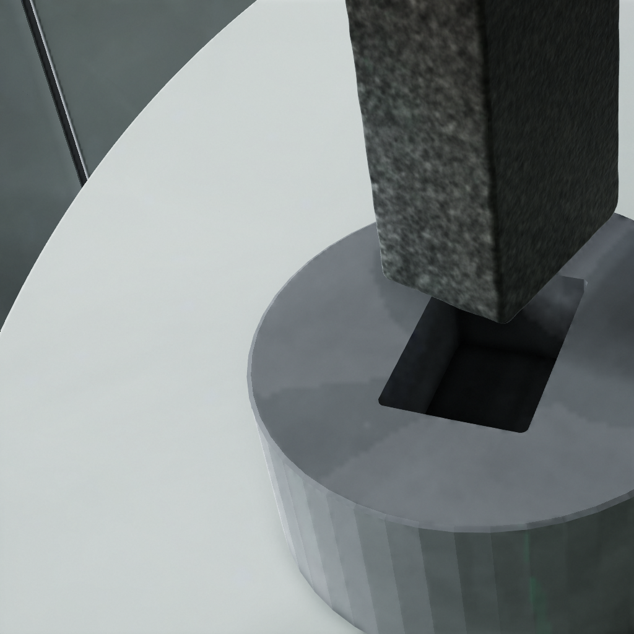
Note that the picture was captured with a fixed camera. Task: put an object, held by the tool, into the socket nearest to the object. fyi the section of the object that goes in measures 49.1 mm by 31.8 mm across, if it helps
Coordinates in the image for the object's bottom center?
(502, 249)
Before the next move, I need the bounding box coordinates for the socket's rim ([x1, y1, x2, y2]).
[375, 259, 589, 434]
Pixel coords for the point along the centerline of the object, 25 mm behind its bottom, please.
(497, 156)
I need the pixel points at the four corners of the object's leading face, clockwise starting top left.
(385, 283), (499, 178), (616, 215), (506, 331)
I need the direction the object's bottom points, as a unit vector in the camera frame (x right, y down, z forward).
[0.14, 0.75, 0.64]
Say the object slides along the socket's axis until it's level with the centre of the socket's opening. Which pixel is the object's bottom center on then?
(507, 316)
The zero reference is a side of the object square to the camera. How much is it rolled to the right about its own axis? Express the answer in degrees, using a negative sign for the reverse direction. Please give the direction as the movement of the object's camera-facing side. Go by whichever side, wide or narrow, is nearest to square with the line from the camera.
-35
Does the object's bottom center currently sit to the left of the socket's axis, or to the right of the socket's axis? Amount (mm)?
6 mm right
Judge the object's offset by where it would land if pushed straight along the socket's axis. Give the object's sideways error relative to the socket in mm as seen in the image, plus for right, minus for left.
+6 mm
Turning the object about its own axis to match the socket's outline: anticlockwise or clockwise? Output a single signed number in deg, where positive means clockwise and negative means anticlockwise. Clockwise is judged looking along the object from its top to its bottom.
-16
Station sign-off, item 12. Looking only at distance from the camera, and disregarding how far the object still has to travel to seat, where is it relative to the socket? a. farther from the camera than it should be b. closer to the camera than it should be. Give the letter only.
a
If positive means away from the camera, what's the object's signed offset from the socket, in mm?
+8 mm
